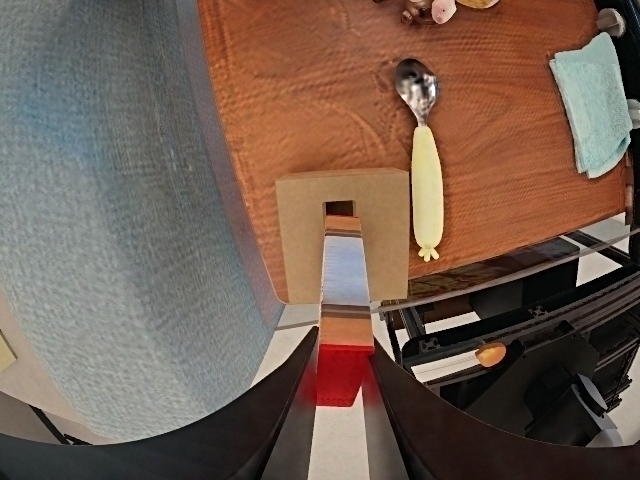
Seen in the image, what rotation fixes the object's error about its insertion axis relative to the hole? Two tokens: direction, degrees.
anticlockwise 8
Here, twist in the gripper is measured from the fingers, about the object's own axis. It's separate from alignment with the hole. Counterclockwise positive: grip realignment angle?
+6°
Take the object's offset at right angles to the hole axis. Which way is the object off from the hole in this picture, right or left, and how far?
Left, 2 mm
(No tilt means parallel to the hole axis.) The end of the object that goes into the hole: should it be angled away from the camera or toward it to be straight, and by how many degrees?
Away from the camera, 19°
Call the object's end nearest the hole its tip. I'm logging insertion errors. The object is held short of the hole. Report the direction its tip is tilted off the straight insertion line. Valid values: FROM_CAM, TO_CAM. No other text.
TO_CAM
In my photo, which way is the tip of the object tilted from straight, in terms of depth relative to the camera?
Toward the camera
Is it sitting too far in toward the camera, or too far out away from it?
Too far out away from it
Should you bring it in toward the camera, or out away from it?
In toward the camera
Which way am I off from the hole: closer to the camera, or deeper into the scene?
Deeper into the scene.
